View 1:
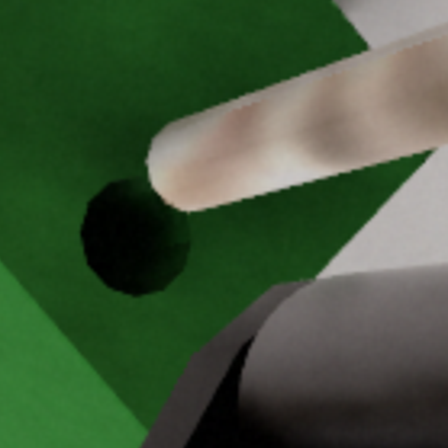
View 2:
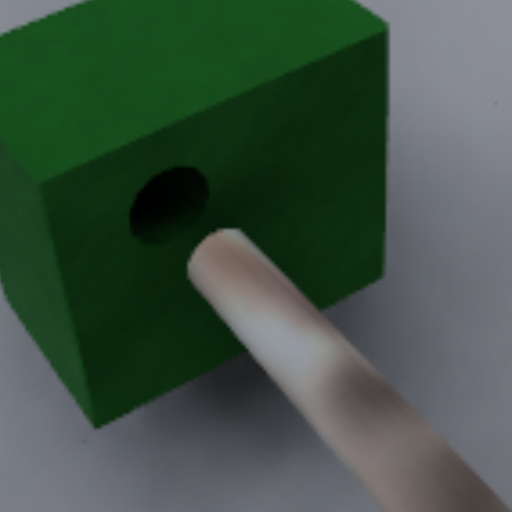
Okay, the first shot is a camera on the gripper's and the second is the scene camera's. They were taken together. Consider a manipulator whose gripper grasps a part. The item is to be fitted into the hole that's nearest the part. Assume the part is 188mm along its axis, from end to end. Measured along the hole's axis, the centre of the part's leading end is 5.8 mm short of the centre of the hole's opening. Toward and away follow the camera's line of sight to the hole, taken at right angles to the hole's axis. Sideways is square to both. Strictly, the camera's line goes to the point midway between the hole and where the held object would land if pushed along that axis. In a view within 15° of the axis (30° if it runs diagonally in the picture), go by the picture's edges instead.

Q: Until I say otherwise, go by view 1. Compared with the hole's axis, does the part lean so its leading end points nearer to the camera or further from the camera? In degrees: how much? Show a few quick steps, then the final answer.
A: If it were straight, the part would be seen about 30° from end-on
It's seen about 31° from end-on
Its tail end leans 31 - 30 = 1° further from the camera, so its leading end points nearer to the camera
Answer: Nearer, 1°

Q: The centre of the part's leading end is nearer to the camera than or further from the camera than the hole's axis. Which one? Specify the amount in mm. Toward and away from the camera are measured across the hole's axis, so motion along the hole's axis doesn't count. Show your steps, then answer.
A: View 1: leading end at [189, 165], hole at [136, 236]
View 2: leading end at [218, 257], hole at [169, 206]
Let g be the gap along the axis, d the offset away from view 1's camera, and s the offset downward in view 1
s ≈ -4.9 mm
In view 1 it looks 6.1 mm out along the axis: 0.48 g + 0.88 d + 0.02 s = 6.1
In view 2 it looks 8.5 mm out along the axis: 0.73 g + 0.42 d - 0.54 s = 8.5
Solving: g = 5.8 mm, d = 3.9 mm
Answer: Further, 3.9 mm
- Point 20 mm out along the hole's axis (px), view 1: [246, 205]
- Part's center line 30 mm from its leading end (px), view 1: [371, 108]
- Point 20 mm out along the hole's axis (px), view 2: [262, 304]
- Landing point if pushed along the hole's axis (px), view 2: [193, 231]
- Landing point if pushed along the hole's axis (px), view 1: [158, 175]

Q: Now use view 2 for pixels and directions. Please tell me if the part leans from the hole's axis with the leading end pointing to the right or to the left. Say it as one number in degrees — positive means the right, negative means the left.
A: +1
